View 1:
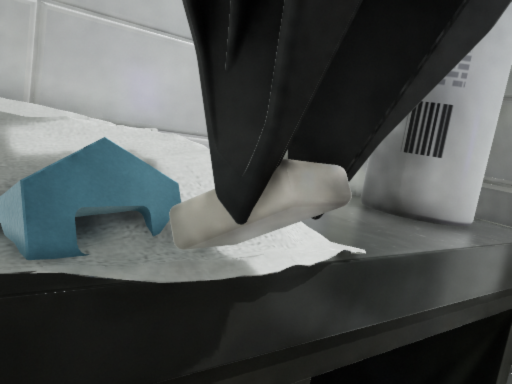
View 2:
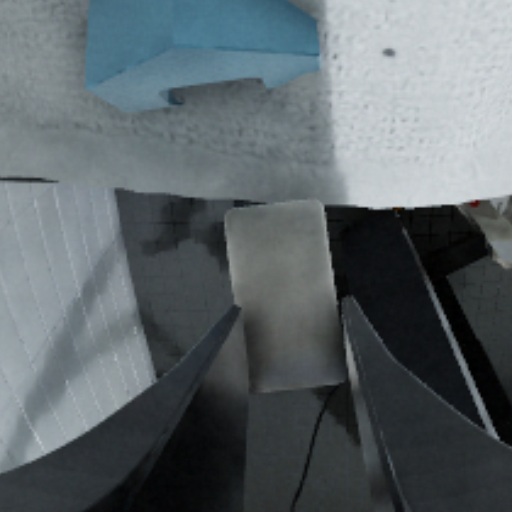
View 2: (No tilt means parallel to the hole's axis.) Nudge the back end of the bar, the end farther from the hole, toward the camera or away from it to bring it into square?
Away from it

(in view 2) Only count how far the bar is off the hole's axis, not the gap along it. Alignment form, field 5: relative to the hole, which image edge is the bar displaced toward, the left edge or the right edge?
Right edge

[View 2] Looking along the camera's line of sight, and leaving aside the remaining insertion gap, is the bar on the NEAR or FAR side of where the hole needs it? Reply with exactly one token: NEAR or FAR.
FAR

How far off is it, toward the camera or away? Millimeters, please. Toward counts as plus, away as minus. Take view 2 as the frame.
-3.9 mm
